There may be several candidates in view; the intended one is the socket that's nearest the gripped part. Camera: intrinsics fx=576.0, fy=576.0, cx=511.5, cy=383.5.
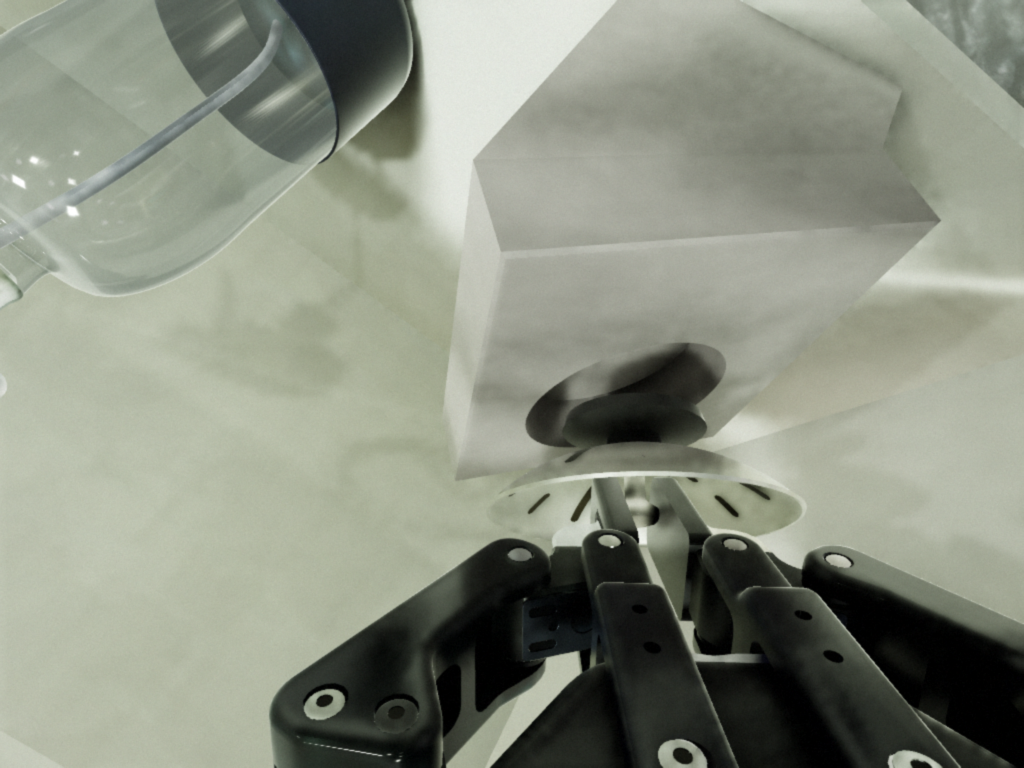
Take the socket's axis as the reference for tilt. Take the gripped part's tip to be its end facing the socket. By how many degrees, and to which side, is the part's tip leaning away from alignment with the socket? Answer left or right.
16 degrees, right
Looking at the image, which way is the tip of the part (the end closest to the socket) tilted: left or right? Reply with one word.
right
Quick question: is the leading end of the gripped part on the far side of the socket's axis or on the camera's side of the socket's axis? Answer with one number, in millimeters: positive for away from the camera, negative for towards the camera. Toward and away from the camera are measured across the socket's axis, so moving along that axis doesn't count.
-1
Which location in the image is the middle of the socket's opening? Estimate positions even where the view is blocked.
(624,402)
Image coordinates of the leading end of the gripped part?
(632,420)
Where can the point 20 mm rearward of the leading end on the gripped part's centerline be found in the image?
(635,485)
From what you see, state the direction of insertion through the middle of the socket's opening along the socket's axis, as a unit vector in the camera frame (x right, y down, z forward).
[-0.24, -0.85, 0.47]
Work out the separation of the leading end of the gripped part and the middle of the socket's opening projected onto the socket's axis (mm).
7 mm
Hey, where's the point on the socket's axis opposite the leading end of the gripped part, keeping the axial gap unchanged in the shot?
(632,421)
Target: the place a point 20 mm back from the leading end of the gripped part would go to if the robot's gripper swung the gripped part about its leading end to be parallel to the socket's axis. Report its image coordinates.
(655,482)
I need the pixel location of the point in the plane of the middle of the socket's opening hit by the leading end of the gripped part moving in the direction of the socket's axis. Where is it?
(624,400)
